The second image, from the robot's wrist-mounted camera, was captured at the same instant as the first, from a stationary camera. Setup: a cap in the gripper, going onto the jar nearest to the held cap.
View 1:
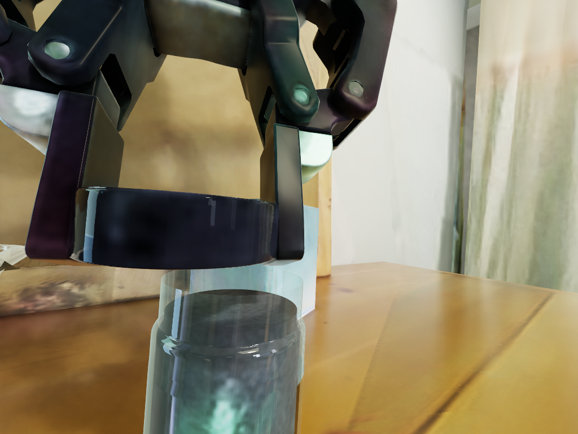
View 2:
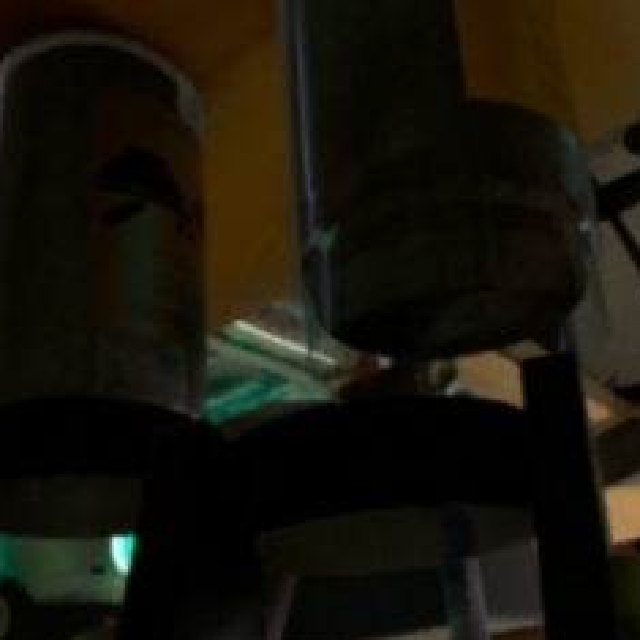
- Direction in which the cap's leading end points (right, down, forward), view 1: [-0.06, 1.00, -0.01]
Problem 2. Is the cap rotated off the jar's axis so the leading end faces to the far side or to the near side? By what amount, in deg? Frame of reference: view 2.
Near side, 1 deg
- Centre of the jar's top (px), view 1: (234, 305)
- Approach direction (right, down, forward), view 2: [-0.11, -0.92, 0.37]
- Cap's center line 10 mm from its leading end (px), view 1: (188, 211)
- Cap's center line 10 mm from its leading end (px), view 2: (392, 522)
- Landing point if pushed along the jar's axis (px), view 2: (375, 346)
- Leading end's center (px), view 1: (186, 251)
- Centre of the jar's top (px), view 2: (452, 303)
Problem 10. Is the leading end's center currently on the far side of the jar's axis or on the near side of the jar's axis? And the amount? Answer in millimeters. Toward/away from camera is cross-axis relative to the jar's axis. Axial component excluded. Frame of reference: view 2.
Far side, 11 mm
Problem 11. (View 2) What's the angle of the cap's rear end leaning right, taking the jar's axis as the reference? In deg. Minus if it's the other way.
0
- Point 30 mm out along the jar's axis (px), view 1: (241, 202)
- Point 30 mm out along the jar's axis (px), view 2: (481, 523)
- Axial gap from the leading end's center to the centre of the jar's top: 16 mm
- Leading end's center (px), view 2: (385, 451)
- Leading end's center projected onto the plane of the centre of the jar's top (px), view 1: (181, 317)
